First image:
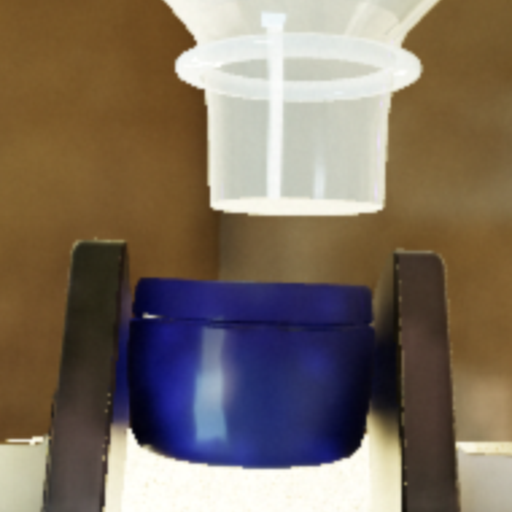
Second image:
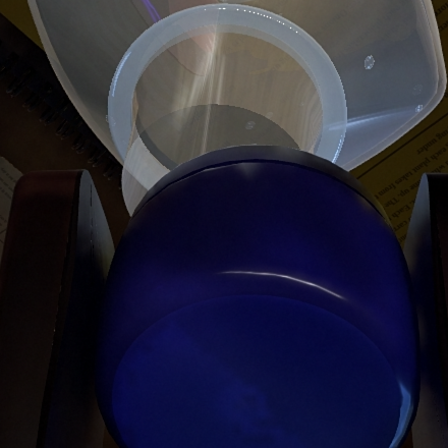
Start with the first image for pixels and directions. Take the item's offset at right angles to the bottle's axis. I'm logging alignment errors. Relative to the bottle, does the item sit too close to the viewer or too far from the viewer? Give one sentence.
It sits too close to the viewer.

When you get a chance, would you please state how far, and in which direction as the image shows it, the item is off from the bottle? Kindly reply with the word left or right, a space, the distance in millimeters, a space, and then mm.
left 5 mm

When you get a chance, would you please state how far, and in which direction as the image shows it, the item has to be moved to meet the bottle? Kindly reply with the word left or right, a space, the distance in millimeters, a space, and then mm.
right 5 mm
